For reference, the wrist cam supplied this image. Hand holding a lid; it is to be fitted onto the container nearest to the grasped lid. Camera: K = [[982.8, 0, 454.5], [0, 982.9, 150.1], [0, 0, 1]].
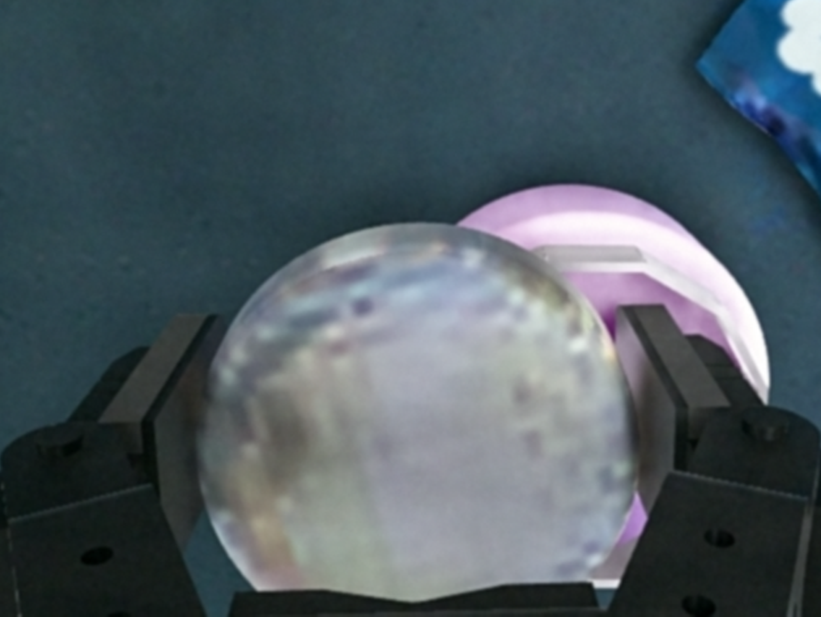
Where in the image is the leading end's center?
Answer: [419, 424]
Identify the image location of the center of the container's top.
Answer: [588, 432]
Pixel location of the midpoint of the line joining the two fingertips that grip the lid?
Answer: [421, 372]
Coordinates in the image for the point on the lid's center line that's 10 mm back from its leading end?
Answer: [419, 462]
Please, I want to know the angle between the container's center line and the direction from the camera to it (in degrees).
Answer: 30.0 deg
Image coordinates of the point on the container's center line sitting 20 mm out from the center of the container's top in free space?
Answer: [613, 510]
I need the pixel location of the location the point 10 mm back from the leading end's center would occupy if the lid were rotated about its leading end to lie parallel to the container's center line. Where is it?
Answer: [419, 461]
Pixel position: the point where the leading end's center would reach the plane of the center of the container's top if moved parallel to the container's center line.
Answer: [419, 411]
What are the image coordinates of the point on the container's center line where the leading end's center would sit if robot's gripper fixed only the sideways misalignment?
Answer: [592, 446]
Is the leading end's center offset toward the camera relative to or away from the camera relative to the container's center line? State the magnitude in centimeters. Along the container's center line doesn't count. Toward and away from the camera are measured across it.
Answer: toward, 0.77 cm
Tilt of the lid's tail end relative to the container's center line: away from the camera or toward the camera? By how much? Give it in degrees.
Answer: away, 0.4 deg
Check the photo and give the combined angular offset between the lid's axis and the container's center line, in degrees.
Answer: 0.4 deg
